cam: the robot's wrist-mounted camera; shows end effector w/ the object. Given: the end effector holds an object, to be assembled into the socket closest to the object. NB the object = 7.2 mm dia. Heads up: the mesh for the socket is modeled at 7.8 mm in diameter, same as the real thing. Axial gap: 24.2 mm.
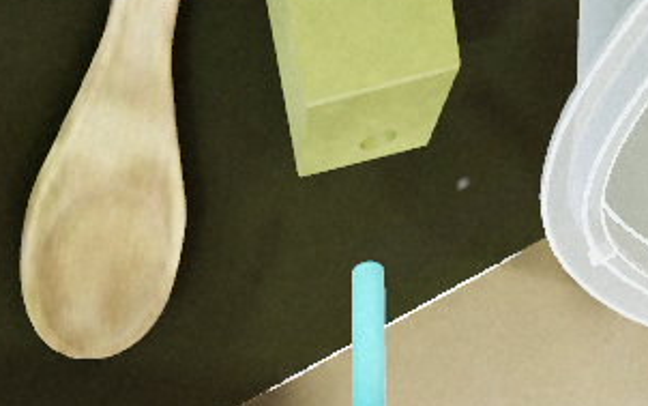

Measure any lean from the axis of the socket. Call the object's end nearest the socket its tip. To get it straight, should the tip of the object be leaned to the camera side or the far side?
Lean it 22° to the camera side.
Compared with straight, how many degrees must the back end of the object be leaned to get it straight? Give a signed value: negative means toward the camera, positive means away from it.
+22°
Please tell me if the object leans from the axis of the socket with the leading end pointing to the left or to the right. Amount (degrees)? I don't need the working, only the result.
right, 8 degrees
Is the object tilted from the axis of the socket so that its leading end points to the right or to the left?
right
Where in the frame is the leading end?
[367, 269]
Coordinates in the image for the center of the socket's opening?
[378, 140]
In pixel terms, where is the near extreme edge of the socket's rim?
[377, 132]
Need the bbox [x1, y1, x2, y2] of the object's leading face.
[351, 258, 384, 280]
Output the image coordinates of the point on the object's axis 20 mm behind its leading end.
[368, 353]
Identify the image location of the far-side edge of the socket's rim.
[379, 148]
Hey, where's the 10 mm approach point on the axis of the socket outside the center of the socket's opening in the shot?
[386, 191]
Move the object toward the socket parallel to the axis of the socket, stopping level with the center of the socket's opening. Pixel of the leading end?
[347, 149]
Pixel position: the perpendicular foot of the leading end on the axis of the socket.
[397, 261]
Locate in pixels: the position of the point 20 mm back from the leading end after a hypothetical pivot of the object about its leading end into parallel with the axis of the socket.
[383, 364]
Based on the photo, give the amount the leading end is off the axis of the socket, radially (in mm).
7 mm
